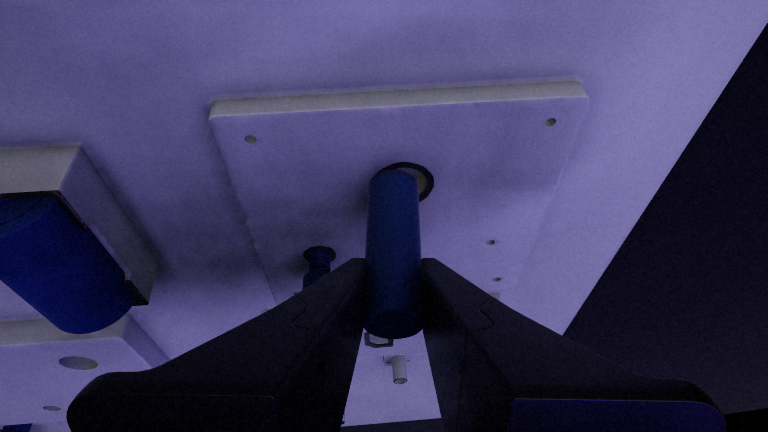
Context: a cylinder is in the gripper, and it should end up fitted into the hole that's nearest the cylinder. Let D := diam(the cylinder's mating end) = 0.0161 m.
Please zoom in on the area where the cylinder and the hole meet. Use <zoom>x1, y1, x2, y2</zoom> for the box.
<zoom>280, 100, 520, 340</zoom>
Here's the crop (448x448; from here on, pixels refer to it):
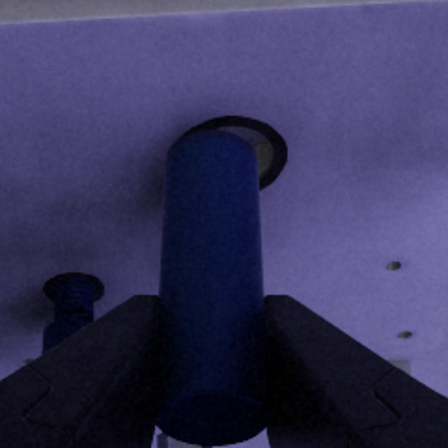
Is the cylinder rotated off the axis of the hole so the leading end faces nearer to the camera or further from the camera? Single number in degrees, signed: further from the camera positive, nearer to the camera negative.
1.5
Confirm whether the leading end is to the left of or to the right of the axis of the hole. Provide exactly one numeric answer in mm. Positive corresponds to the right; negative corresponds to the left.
-2.8
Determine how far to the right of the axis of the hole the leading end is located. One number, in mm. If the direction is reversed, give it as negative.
-2.8
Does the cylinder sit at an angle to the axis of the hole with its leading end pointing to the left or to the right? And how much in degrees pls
5.4° right
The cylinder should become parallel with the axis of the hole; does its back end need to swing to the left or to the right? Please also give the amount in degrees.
5.4° right
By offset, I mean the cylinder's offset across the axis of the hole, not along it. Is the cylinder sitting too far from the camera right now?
No
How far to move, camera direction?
5.4 mm away from the camera.
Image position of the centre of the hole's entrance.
(227, 160)
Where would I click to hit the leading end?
(211, 161)
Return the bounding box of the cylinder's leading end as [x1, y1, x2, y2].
[165, 127, 257, 191]
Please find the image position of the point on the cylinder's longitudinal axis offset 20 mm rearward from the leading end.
(211, 252)
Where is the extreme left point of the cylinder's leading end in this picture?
(165, 164)
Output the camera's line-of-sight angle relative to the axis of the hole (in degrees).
47.4
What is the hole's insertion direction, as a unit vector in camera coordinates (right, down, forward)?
[-0.08, -0.77, 0.63]
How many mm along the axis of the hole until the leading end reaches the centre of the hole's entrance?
4.7 mm
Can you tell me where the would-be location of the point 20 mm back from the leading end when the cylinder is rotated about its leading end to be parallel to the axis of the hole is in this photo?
(223, 252)
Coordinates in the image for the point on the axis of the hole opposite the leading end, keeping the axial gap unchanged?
(230, 179)
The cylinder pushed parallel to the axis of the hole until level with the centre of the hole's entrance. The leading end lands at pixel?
(208, 141)
